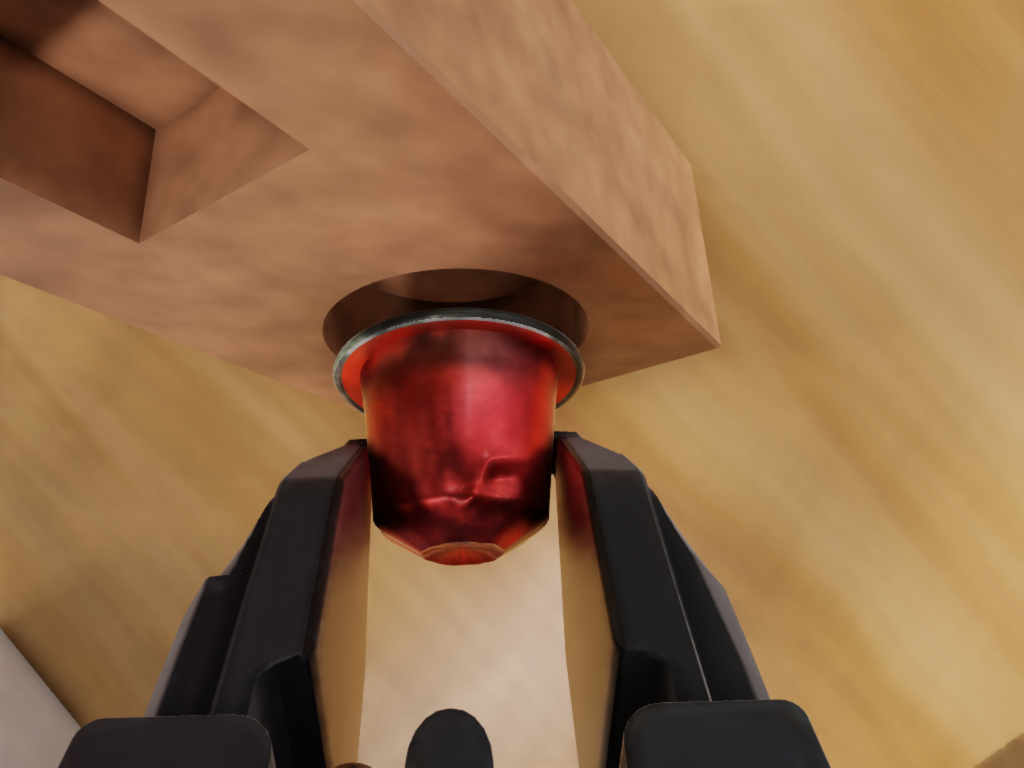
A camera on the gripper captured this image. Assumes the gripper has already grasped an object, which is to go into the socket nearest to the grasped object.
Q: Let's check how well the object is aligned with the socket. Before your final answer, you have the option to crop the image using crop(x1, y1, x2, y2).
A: crop(160, 140, 680, 660)
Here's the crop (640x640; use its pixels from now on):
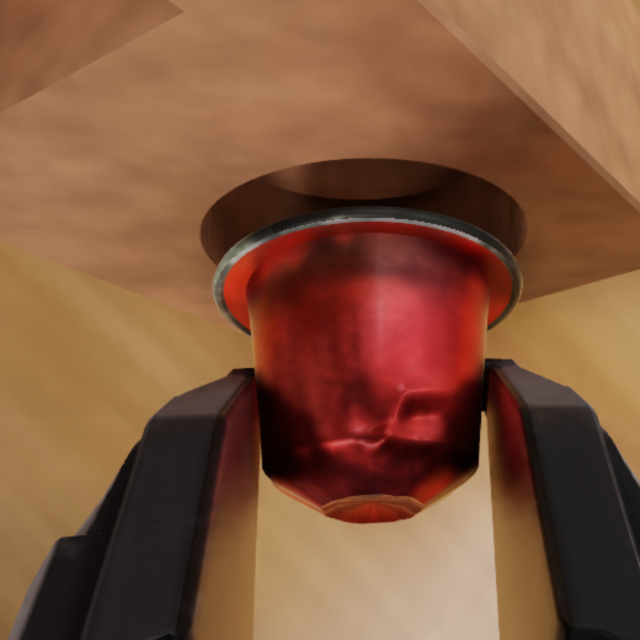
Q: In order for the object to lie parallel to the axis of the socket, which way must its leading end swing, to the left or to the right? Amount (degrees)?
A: Left, 1 degree
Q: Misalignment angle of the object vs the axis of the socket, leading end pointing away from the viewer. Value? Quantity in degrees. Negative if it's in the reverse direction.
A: 6
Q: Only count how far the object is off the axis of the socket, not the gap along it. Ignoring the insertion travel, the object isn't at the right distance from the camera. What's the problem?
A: It's too far from the camera.
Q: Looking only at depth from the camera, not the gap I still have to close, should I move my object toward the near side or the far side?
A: Toward the near side.
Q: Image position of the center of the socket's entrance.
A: (365, 241)
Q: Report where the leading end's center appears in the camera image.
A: (369, 287)
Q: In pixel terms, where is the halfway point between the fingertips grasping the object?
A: (372, 383)
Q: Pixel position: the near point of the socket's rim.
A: (363, 158)
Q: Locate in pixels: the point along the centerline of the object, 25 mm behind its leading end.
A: (372, 487)
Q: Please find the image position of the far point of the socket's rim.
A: (367, 303)
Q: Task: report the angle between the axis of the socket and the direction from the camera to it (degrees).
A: 64 degrees
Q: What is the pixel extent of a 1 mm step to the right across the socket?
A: 8.3
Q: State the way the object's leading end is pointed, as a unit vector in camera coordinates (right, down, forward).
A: [-0.05, -0.88, 0.47]
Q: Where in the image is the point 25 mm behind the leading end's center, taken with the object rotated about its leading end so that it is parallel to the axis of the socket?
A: (374, 492)
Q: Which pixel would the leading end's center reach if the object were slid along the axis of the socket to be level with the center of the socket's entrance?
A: (368, 253)
